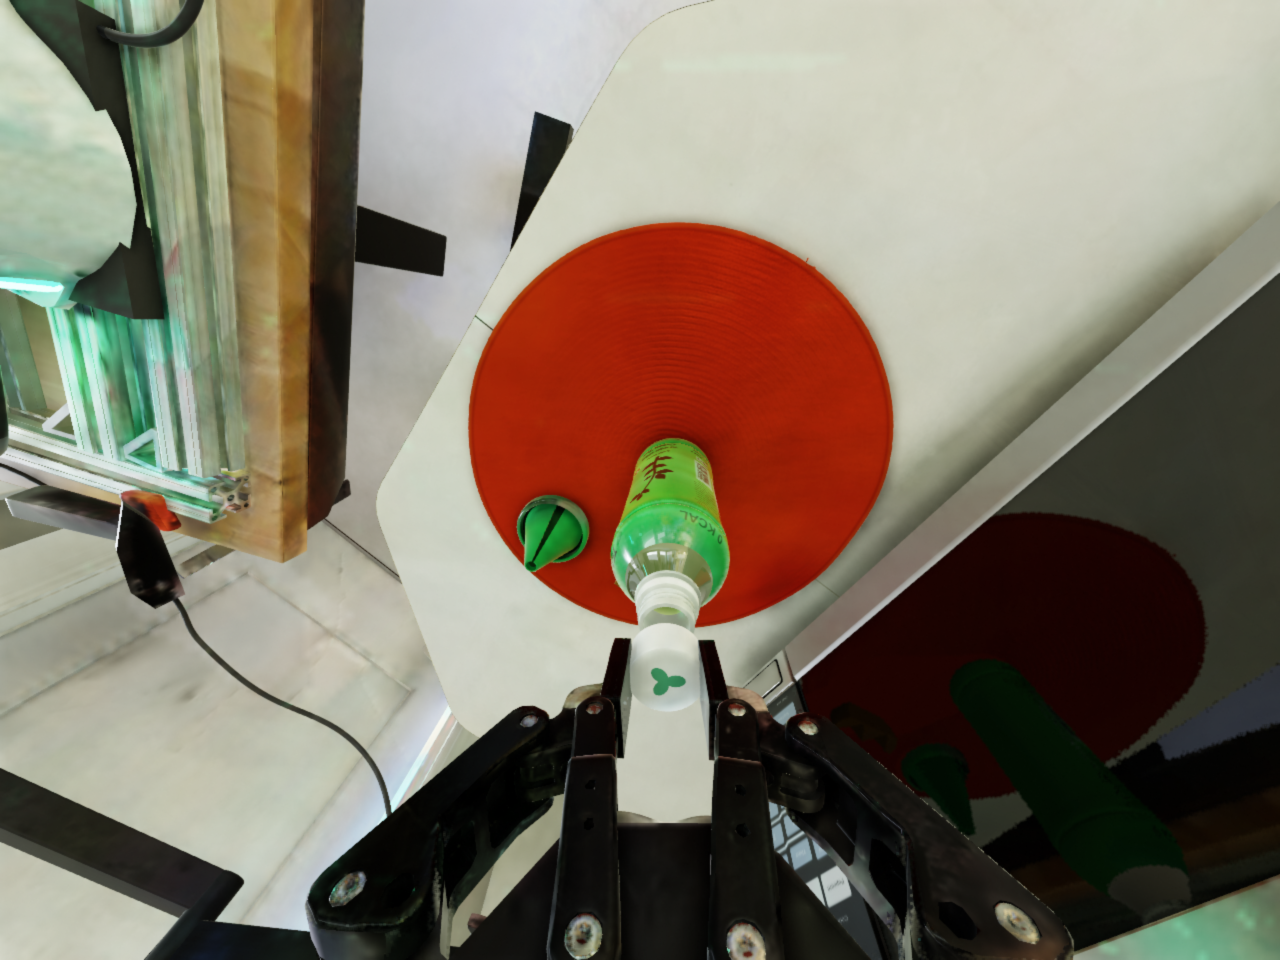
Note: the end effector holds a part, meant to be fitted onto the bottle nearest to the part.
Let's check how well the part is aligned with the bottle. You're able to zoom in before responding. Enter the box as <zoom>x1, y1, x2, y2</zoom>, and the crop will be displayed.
<zoom>570, 560, 710, 700</zoom>
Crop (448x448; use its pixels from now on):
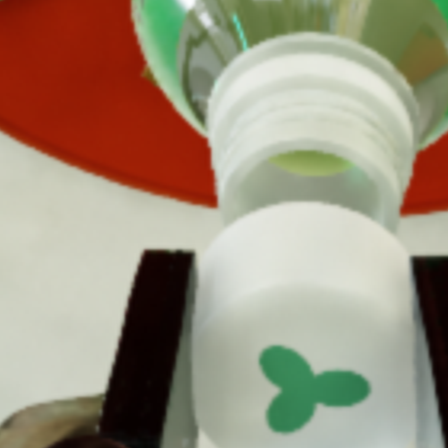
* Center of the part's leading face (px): [307, 297]
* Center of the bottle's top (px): [309, 212]
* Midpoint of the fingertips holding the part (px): [308, 325]
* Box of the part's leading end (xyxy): [193, 197, 422, 392]
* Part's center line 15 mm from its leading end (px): [307, 381]
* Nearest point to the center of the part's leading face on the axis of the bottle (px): [306, 276]
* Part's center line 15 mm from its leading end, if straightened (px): [303, 390]
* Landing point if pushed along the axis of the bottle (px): [309, 233]
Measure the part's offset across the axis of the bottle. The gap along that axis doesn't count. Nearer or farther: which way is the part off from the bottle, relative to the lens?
Farther
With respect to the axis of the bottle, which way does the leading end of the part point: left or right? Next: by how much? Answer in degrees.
Left, 2 degrees
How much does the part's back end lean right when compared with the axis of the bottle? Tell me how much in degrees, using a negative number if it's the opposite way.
2
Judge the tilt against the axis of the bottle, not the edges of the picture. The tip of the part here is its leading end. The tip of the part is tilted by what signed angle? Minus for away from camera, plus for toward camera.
-6°
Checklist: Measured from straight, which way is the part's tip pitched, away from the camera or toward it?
The tip is pitched 6° away from the camera.
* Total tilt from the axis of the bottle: 6 degrees
